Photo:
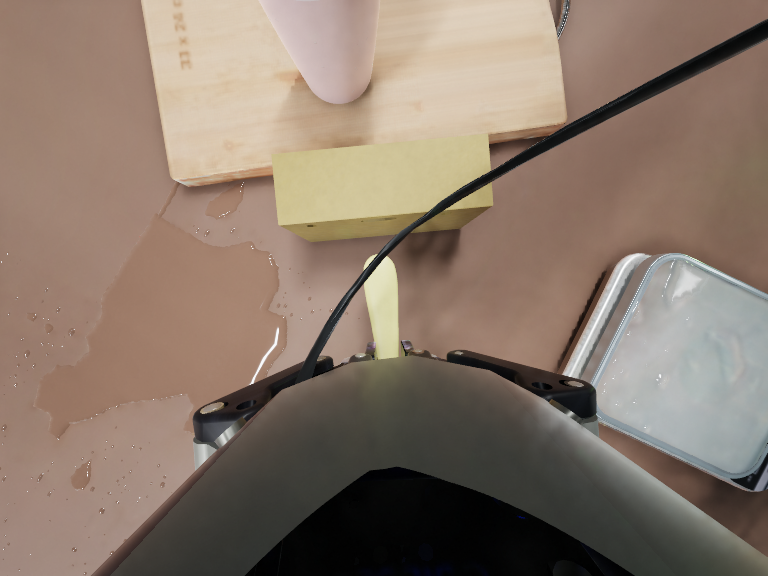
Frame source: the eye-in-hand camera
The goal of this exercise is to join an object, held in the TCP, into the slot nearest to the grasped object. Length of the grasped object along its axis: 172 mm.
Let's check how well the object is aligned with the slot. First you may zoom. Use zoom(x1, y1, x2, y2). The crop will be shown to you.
zoom(240, 150, 470, 380)
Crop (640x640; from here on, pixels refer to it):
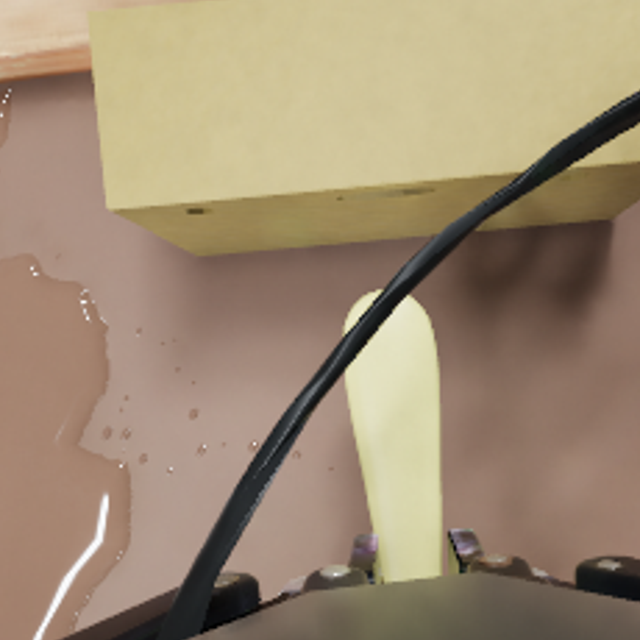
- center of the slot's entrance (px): [386, 194]
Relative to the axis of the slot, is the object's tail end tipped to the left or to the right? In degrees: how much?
0 deg
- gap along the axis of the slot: 22.0 mm
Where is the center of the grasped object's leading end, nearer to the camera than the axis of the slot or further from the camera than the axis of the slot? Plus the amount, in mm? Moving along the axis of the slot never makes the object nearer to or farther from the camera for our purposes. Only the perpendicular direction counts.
Unclear from this view: somewhere between 4.0 mm nearer and 7.0 mm further. I'd look again from closer, or from another side.
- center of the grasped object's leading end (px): [383, 290]
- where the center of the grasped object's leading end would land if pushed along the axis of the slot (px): [375, 199]
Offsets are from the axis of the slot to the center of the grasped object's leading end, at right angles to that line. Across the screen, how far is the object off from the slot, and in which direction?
2.8 mm to the left
